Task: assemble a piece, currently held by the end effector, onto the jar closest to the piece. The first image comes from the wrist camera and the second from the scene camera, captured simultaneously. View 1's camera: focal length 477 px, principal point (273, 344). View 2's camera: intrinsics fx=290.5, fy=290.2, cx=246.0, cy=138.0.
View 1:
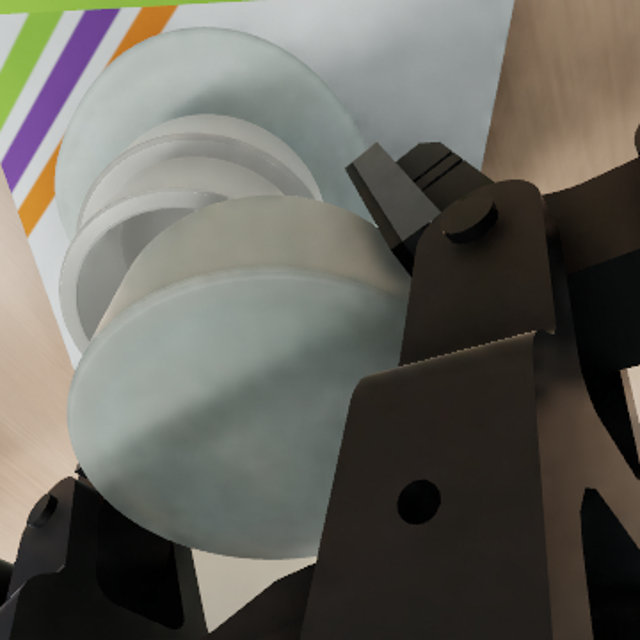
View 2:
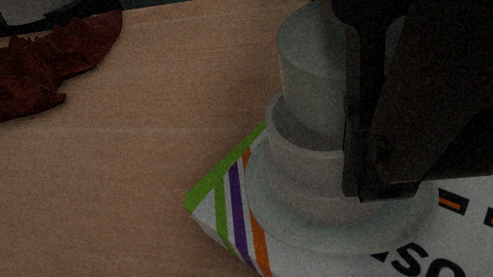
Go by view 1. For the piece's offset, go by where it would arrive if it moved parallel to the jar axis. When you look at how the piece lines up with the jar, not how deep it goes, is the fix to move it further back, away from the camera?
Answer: No
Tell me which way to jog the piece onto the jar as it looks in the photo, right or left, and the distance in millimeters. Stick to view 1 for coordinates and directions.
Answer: Left, 14 millimeters
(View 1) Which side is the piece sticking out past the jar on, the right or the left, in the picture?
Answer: right
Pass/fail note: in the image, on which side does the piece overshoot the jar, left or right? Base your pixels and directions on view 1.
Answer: Right
